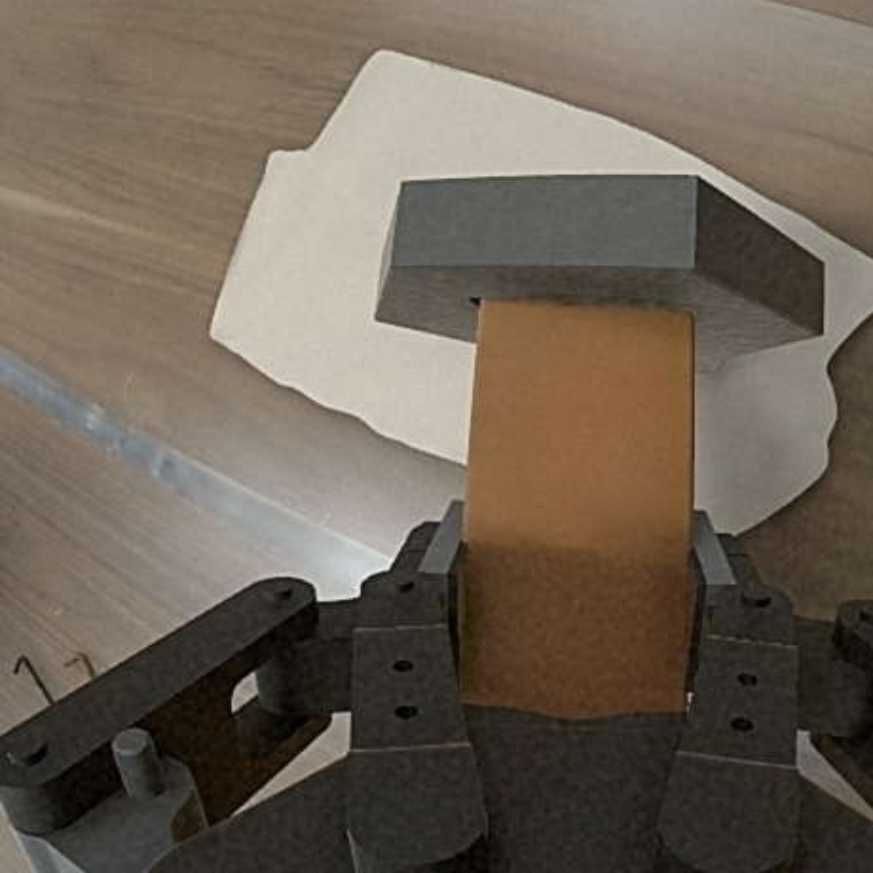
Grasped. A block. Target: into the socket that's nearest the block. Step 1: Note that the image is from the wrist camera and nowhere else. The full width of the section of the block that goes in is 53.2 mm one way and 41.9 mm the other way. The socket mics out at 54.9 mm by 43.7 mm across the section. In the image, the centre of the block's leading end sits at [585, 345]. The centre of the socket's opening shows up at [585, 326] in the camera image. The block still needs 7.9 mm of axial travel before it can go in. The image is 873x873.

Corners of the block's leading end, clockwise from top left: [480, 293], [695, 308], [663, 384], [503, 373]
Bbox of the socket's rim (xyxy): [465, 297, 680, 349]
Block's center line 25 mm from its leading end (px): [577, 454]
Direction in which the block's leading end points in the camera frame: [0.07, -0.97, 0.24]
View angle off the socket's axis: 78°
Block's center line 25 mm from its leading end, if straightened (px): [577, 456]
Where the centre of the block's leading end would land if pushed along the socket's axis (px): [587, 311]

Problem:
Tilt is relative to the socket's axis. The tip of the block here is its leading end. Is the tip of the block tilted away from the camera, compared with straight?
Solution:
Yes

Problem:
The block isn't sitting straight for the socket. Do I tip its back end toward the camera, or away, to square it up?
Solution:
Away

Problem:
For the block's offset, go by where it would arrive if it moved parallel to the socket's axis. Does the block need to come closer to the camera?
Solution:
No.

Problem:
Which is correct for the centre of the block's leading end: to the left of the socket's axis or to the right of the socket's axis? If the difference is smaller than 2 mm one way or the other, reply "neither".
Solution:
neither

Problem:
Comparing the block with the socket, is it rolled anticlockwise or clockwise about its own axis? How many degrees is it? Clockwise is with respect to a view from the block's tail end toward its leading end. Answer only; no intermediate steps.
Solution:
11° clockwise

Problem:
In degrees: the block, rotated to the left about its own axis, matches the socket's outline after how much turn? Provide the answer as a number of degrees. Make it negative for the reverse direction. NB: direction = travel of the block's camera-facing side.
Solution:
11

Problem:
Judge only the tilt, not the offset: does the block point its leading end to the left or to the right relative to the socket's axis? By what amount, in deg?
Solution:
0°

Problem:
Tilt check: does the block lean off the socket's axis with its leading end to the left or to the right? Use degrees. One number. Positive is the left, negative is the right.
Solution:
0

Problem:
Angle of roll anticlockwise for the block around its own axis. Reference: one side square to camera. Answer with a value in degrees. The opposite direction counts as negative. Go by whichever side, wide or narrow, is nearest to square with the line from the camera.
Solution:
0
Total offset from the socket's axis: 16.9 mm
